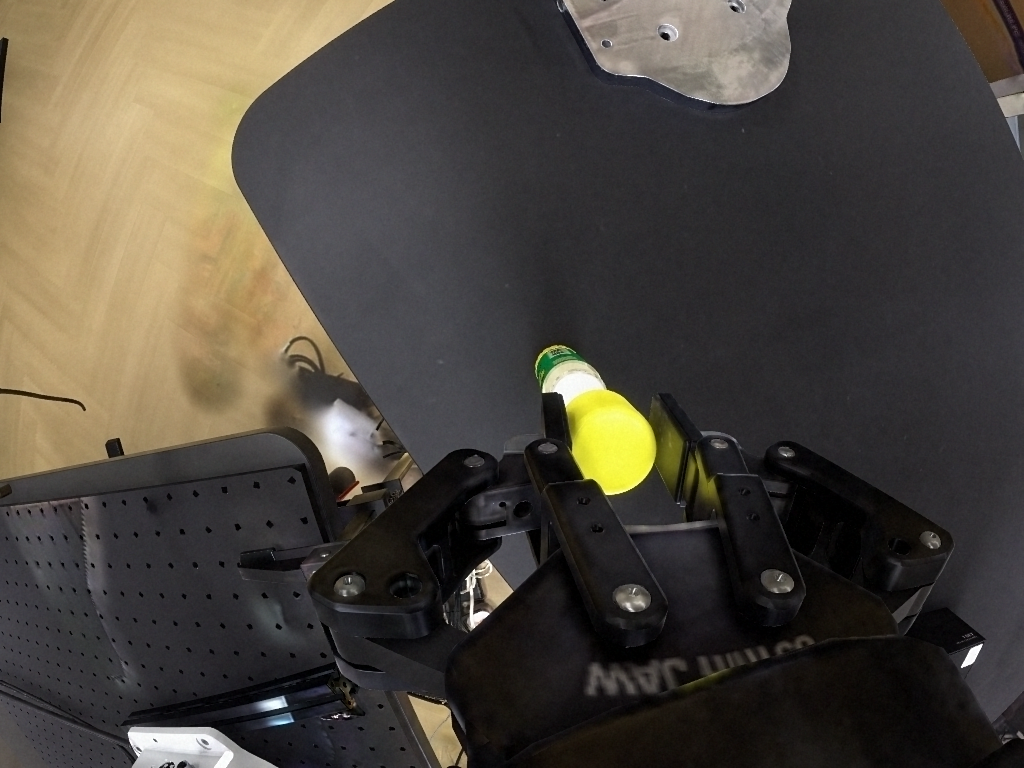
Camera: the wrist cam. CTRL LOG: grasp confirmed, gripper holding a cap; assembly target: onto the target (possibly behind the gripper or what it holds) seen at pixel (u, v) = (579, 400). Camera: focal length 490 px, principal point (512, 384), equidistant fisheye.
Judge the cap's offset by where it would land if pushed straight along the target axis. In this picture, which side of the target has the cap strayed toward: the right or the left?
It has strayed toward the right.

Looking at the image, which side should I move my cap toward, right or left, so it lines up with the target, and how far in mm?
Left, 3.3 mm

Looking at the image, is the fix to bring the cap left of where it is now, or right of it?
The fix is to bring it left.

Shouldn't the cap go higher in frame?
Yes

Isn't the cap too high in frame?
No
